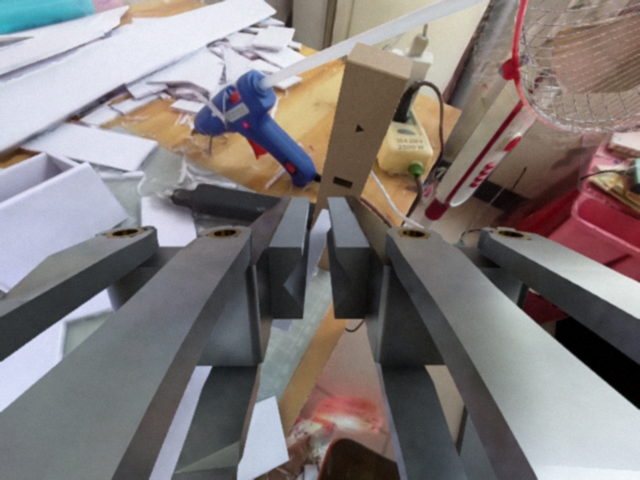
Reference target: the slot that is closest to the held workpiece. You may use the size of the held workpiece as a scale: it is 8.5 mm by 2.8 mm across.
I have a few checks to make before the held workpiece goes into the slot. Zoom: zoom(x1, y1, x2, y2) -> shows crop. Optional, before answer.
zoom(270, 130, 410, 270)
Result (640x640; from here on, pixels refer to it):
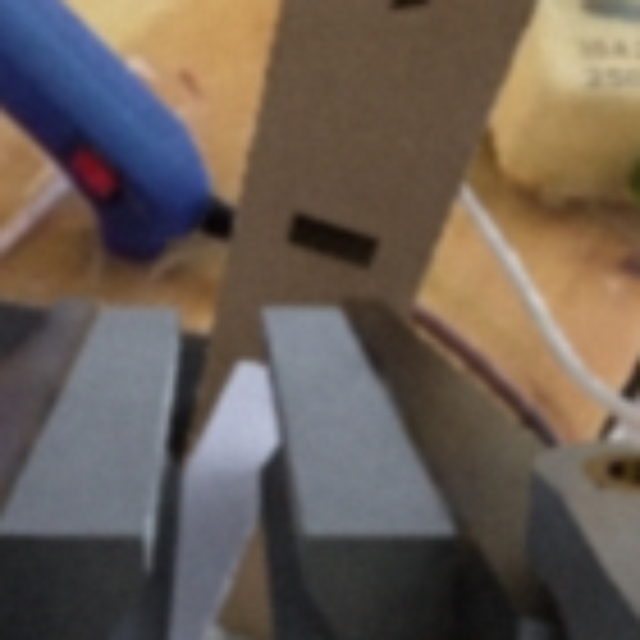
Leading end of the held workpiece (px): (274, 376)
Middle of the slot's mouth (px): (331, 240)
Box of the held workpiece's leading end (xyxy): [237, 358, 312, 395]
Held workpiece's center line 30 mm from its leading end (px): (186, 569)
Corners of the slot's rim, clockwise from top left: (293, 211), (379, 240), (369, 269), (285, 241)
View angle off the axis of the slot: 43°
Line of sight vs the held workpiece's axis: 42°
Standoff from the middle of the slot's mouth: 19.1 mm
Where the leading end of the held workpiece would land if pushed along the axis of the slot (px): (317, 264)
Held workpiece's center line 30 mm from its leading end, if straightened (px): (191, 595)
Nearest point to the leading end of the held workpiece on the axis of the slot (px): (288, 354)

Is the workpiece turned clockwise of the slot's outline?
No.

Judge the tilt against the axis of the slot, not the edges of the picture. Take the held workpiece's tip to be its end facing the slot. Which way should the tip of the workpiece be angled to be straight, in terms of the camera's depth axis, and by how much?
Toward the camera, 7°

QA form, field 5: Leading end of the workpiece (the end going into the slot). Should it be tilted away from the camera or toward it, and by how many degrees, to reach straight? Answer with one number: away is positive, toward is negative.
-7°

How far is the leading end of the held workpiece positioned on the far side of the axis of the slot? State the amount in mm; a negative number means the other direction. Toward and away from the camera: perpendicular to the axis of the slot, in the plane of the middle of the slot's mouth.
4.3
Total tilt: 8°
